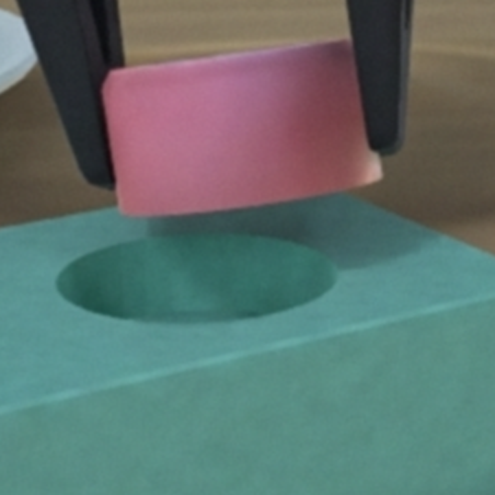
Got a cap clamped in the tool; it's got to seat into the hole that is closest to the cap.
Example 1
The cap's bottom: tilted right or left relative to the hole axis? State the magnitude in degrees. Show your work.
Bottom at (251, 194)
10 mm back along its center line: (239, 112)
If it were straight, that would be at (248, 113)
The difference has a component of 8.6 px left
At about 8.32 px/mm, that's 8.6 / 8.32 = 1.0 mm
Its tail end leans asin(1.0 / 10) = 6° that way, so its bottom points right
Answer: Right, 6°
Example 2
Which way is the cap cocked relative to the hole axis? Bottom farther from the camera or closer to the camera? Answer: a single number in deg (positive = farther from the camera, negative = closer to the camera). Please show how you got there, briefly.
If it were straight, the cap would be seen about 74° from end-on
It's seen about 85° from end-on
Its tail end leans 85 - 74 = 11° farther from the camera, so its bottom points closer to the camera
Answer: -11
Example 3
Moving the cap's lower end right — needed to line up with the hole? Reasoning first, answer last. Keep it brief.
Bottom at (251, 194), hole at (197, 275)
Gap along the axis ≈ 8.2 mm
Pushed straight in, it lands at (253, 258)
Its miss has a component of 56.6 px right
Scale that way ≈ 8.29 px/mm
Offset = 56.6 / 8.29 = 6.8 mm
Answer: No
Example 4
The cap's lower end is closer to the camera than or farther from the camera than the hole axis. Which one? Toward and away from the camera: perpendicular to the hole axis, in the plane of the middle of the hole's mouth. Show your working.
Bottom at (251, 194), hole at (197, 275)
Gap along the axis ≈ 8.2 mm
Pushed straight in, it lands at (253, 258)
Its miss has a component of 14.9 px farther from the camera
Scale that way ≈ 2.56 px/mm
Offset = 14.9 / 2.56 = 5.8 mm
Answer: Farther
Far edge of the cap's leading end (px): (251, 183)
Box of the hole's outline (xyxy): [56, 233, 338, 323]
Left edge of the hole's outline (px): (52, 281)
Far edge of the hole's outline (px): (197, 233)
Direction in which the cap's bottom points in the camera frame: [0.14, 0.99, 0.08]
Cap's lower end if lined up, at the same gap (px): (194, 209)
